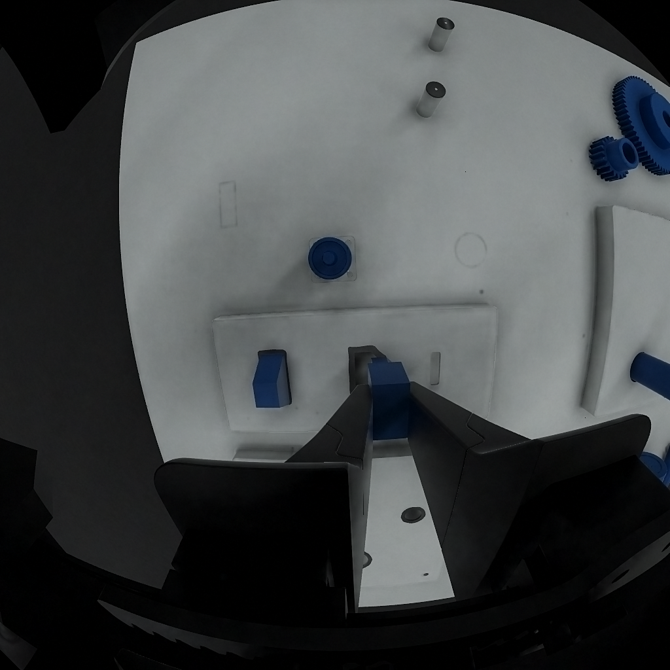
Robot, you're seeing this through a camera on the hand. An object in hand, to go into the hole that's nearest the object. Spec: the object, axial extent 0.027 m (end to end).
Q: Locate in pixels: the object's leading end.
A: (381, 376)
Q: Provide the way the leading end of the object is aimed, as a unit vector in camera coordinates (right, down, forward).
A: [0.02, -0.32, 0.95]
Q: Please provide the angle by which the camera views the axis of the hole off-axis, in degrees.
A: 21
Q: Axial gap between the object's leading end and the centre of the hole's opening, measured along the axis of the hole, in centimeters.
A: 0.1 cm
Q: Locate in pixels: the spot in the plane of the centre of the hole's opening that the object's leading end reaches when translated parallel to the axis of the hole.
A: (381, 375)
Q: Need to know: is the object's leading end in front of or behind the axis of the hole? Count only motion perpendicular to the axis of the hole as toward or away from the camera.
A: behind
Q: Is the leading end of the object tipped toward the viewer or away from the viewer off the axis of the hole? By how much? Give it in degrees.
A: 5° toward
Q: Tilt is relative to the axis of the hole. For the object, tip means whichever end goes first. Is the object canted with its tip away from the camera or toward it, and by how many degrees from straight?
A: Tip toward the camera, 5°
